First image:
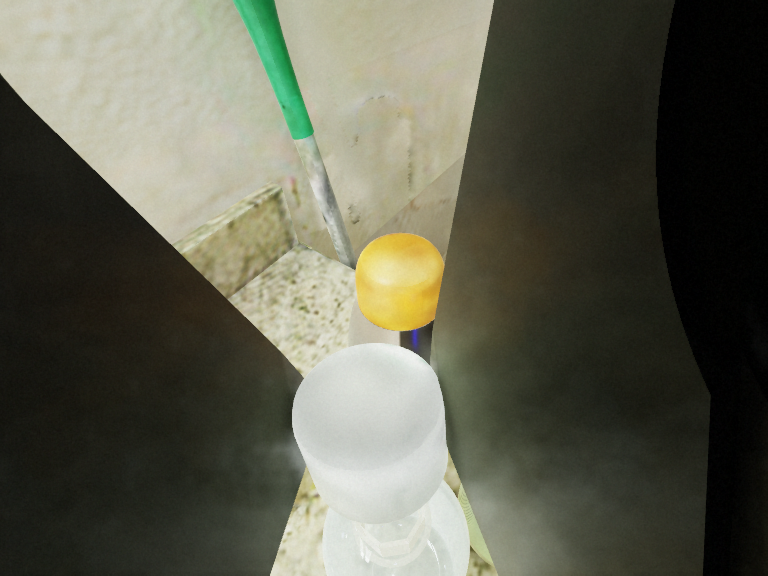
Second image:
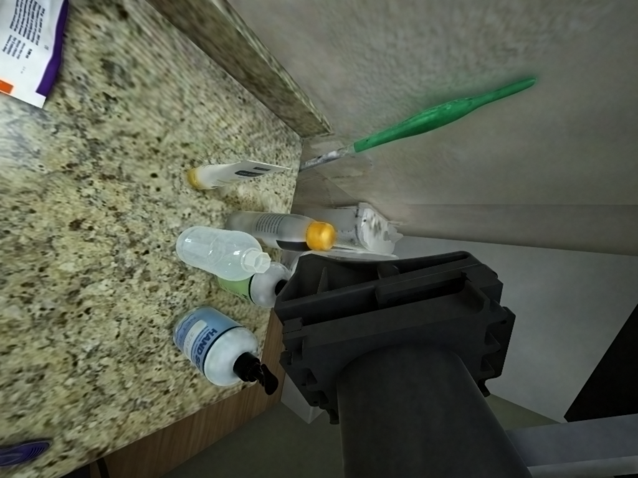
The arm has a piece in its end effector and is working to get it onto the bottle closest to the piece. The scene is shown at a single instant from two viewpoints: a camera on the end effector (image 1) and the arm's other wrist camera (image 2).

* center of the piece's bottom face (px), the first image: (379, 451)
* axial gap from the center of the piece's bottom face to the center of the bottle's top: 56.8 mm
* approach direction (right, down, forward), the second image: [-0.80, -0.10, 0.59]
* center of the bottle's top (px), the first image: (388, 506)

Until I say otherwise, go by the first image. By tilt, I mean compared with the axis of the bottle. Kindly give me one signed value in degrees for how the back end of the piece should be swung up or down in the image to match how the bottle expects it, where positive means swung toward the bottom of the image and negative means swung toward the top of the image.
+10°

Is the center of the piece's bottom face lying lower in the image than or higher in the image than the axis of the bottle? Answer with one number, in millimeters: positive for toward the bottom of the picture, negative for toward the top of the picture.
+2.7
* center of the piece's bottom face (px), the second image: (300, 276)
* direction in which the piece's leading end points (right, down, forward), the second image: [-0.87, 0.03, 0.48]
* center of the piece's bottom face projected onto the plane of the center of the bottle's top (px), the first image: (392, 515)
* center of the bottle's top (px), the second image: (262, 262)
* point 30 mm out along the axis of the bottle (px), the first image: (382, 477)

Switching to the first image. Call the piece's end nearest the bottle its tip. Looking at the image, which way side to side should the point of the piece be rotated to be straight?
Left
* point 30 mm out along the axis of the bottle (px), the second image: (281, 267)
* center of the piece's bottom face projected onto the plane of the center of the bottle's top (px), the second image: (260, 264)
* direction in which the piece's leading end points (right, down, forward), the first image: [0.12, 0.78, 0.61]
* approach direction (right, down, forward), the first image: [0.07, 0.66, 0.75]
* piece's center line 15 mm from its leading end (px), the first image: (368, 408)
